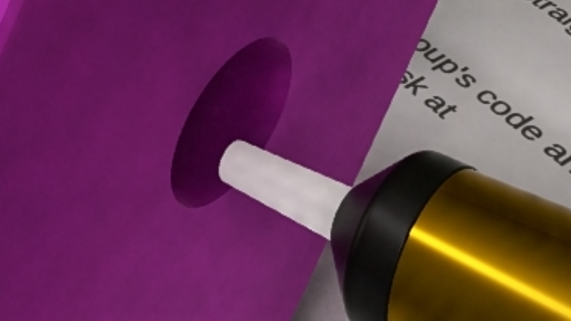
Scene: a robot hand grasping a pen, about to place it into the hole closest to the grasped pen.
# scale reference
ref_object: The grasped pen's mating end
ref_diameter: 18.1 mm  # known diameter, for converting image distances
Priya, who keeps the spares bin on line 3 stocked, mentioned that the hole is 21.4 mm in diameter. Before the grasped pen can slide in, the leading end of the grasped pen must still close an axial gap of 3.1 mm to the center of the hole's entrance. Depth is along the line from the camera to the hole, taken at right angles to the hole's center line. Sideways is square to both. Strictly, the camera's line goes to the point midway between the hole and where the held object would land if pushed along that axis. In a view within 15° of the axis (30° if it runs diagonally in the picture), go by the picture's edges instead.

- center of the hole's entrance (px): [234, 123]
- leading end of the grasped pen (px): [232, 161]
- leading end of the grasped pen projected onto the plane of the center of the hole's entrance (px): [211, 146]
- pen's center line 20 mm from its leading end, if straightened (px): [390, 264]
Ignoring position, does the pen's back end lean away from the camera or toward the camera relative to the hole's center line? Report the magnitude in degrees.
6.6° toward
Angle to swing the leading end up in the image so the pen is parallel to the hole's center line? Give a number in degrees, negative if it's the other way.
6.3
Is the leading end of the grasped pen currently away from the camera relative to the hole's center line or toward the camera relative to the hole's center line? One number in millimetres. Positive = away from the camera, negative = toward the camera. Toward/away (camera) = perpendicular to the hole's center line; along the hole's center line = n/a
-1.9
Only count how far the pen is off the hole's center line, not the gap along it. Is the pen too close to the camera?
Yes.
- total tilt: 9.1°
